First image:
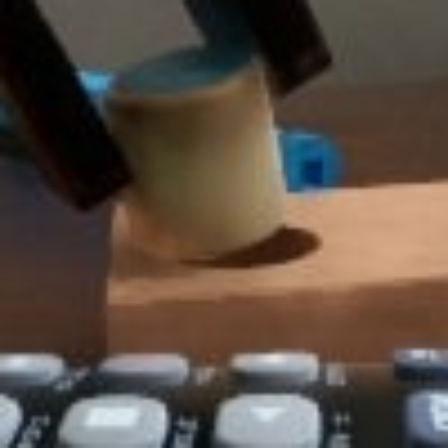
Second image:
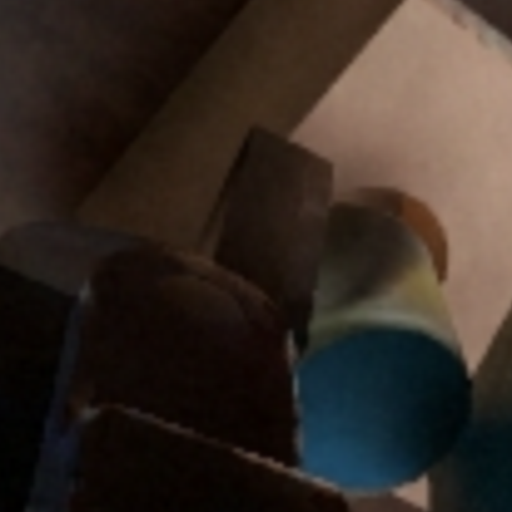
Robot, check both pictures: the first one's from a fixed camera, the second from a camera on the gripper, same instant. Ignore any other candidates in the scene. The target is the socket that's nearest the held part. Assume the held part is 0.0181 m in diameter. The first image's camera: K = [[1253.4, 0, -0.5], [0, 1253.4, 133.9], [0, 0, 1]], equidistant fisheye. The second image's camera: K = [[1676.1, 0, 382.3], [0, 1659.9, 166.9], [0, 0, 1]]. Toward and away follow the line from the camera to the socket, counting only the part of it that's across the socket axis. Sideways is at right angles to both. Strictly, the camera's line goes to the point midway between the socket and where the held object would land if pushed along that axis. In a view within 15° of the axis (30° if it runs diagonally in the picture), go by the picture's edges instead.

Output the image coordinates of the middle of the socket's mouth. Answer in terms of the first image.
[239, 245]

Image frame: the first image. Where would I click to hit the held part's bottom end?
[211, 226]

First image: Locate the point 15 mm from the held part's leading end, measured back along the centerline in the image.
[185, 103]

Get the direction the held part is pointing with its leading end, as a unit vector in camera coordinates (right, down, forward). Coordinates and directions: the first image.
[0.25, 0.92, 0.29]

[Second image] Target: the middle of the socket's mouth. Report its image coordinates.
[352, 277]

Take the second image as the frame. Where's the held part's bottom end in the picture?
[332, 285]

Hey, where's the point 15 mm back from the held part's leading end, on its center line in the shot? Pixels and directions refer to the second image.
[357, 388]

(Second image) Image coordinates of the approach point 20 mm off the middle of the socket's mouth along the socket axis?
[438, 405]

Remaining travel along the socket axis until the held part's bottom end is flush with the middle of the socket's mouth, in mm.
2.7 mm

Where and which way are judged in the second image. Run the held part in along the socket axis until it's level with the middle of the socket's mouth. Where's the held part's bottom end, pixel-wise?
[322, 269]

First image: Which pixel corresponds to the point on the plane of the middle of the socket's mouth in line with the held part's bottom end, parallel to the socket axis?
[212, 248]

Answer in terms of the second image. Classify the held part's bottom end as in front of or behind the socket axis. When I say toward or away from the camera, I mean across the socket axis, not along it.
In front

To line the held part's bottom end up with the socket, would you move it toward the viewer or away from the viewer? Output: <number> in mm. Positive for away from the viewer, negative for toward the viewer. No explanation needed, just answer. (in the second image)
2.7

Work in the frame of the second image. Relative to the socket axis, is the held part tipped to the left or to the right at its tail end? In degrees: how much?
Left, 11°

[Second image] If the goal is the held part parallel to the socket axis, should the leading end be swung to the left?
Yes

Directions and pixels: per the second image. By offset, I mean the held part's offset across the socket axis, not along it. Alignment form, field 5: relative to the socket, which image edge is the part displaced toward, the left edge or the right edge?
Left edge

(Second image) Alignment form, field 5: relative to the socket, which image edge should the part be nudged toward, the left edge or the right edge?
Right edge

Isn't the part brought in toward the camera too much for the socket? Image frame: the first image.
Yes

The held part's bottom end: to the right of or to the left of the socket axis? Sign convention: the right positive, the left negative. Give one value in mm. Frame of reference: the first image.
-3.1

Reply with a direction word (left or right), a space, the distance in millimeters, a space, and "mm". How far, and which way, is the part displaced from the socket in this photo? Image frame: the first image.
left 3.1 mm

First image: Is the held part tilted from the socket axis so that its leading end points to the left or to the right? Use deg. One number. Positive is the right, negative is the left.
8
